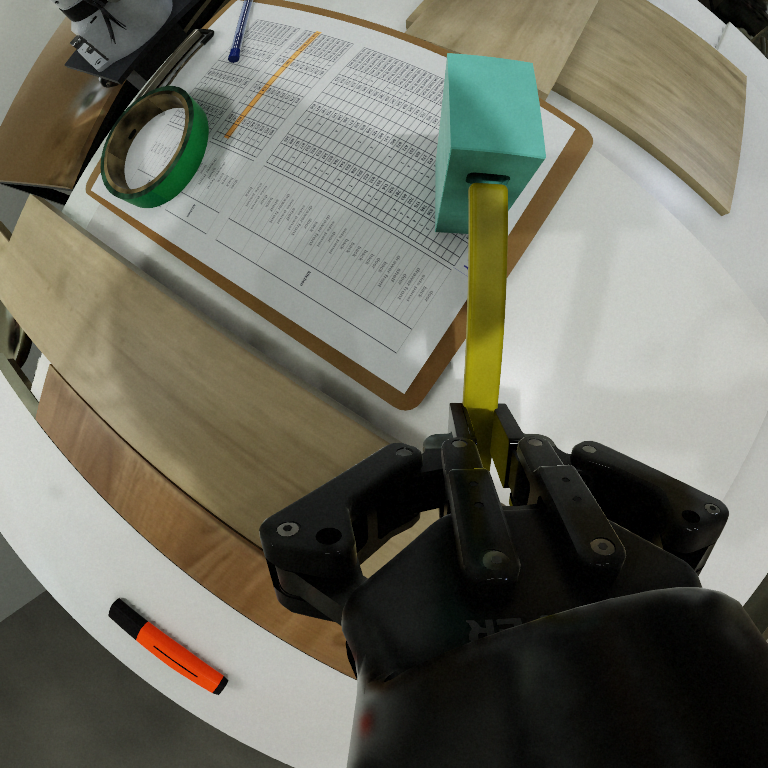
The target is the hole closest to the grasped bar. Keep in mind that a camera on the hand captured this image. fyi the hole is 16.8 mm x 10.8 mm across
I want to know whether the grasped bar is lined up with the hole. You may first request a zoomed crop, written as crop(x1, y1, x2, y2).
crop(380, 140, 540, 300)
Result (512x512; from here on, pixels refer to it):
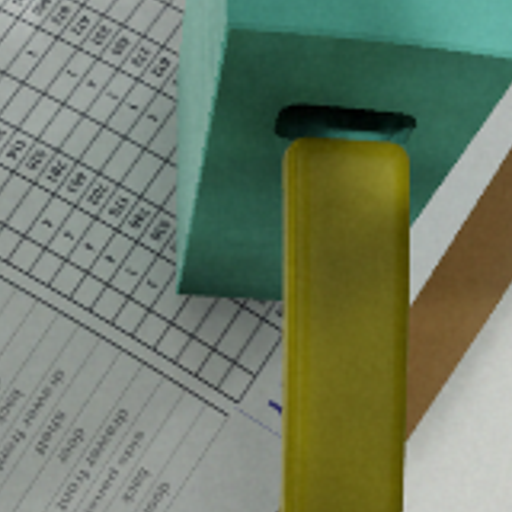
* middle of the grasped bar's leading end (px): (345, 142)
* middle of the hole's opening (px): (344, 126)
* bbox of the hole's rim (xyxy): [270, 102, 422, 150]
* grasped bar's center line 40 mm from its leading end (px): (342, 459)
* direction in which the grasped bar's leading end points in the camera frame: [-0.01, -0.94, -0.34]
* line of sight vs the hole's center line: 64.7°
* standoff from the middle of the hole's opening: 1.2 mm
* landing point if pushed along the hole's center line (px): (345, 133)
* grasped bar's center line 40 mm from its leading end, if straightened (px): (349, 455)
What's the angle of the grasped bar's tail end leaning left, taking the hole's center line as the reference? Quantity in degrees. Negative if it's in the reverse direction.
1.2
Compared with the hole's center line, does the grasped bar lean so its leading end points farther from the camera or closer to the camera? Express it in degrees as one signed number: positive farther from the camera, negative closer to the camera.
-14.1
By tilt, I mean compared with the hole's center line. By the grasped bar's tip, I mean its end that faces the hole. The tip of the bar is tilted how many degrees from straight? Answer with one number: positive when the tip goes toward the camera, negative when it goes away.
+14.1°
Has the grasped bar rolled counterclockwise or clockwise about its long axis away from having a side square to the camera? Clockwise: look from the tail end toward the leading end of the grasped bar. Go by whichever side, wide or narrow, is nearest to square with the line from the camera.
clockwise
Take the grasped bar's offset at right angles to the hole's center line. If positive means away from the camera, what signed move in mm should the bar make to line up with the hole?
-2.2 mm
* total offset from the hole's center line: 2.2 mm
